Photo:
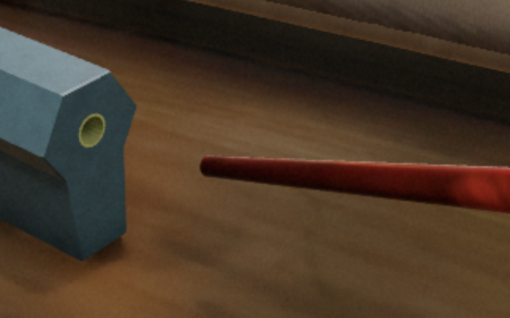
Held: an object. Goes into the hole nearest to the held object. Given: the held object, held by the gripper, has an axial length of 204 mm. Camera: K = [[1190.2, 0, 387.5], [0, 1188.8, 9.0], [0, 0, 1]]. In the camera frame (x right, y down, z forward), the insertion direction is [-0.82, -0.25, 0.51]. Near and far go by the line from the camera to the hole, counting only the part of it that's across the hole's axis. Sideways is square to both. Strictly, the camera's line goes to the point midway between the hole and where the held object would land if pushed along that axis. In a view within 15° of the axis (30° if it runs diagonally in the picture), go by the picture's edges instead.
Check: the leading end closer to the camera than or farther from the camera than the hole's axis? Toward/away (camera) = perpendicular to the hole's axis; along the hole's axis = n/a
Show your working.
Leading end at [203, 166], hole at [92, 130]
Gap along the axis ≈ 20.3 mm
Pushed straight in, it lands at [120, 129]
Its miss has a component of 25.1 px farther from the camera
Scale that way ≈ 3.79 px/mm
Offset = 25.1 / 3.79 = 6.6 mm
Answer: farther

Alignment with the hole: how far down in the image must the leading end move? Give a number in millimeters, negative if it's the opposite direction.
2.0

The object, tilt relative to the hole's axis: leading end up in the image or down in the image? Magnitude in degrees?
12° down

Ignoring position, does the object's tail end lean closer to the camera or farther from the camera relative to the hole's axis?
closer

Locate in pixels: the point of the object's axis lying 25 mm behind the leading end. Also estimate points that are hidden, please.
[311, 175]

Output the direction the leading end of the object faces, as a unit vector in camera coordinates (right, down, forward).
[-0.77, 0.02, 0.63]

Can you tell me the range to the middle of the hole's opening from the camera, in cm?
21.5 cm

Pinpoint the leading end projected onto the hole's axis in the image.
[176, 167]
